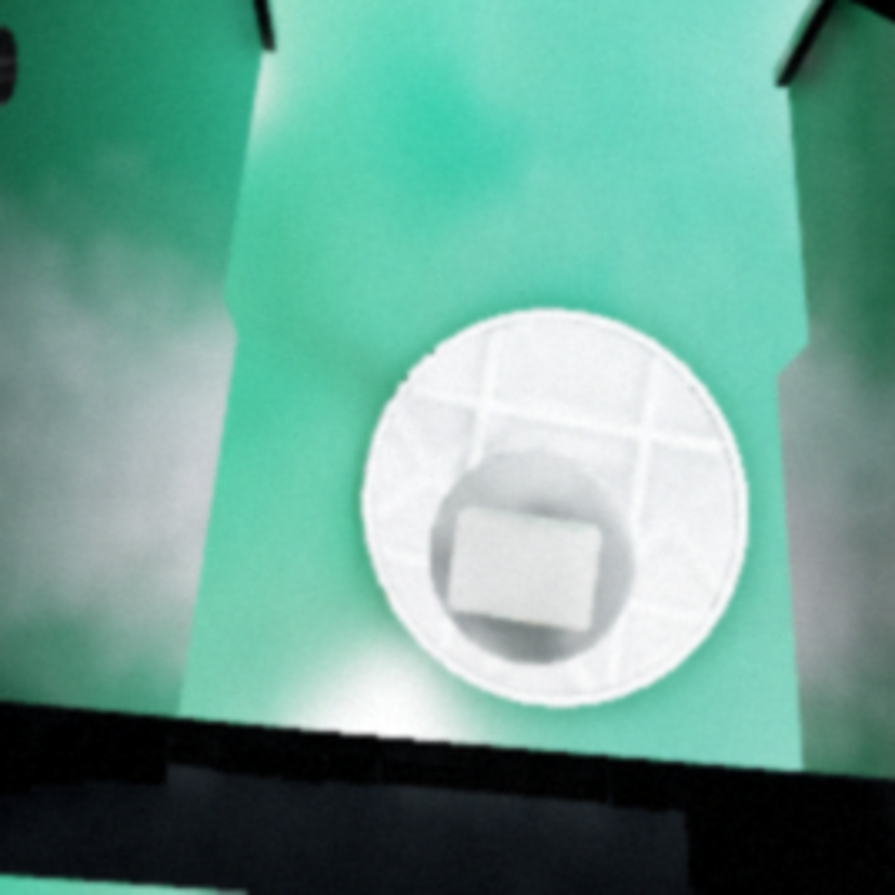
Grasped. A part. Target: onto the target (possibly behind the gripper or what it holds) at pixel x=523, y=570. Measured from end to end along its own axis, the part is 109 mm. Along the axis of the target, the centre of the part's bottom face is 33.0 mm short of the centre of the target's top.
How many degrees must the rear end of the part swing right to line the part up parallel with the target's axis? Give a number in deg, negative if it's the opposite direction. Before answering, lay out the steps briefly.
Leading end at (495, 556)
50 mm back along its center line: (553, 424)
If it were straight, that would be at (462, 651)
The difference has a component of 93.0 px right
At about 16.74 px/mm, that's 93.0 / 16.74 = 5.6 mm
Its rear end leans asin(5.6 / 50) = 6° that way, so its leading end points left
Answer: -6
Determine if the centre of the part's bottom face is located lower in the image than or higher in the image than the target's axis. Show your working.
Leading end at (495, 556), target at (523, 570)
Gap along the axis ≈ 33.0 mm
Pushed straight on, it lands at (505, 527)
Its miss has a component of 42.2 px up in the image
Scale that way ≈ 8.21 px/mm
Offset = 42.2 / 8.21 = 5.1 mm
Answer: Higher
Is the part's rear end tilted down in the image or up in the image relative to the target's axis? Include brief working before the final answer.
Leading end at (495, 556)
50 mm back along its center line: (553, 424)
If it were straight, that would be at (462, 651)
The difference has a component of 225.0 px up in the image
At about 17.42 px/mm, that's 225.0 / 17.42 = 12.9 mm
Its rear end leans asin(12.9 / 50) = 15° that way, so its leading end points down in the image
Answer: Up
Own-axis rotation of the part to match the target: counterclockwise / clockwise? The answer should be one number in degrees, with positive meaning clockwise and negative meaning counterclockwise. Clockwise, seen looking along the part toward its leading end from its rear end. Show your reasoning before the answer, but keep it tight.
Across its leading end, its midline runs from (186, 530) to (810, 582)
Matched to the target, that would run from (193, 498) to (811, 616)
So it's rolled about 6° counterclockwise
Answer: 6
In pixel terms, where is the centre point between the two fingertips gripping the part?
(520, 446)
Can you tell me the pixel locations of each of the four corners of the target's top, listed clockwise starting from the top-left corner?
(457, 505), (604, 532), (591, 637), (441, 607)
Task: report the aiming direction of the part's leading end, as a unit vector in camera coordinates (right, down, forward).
[0.00, 0.46, 0.89]
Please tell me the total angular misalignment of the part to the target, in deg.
16
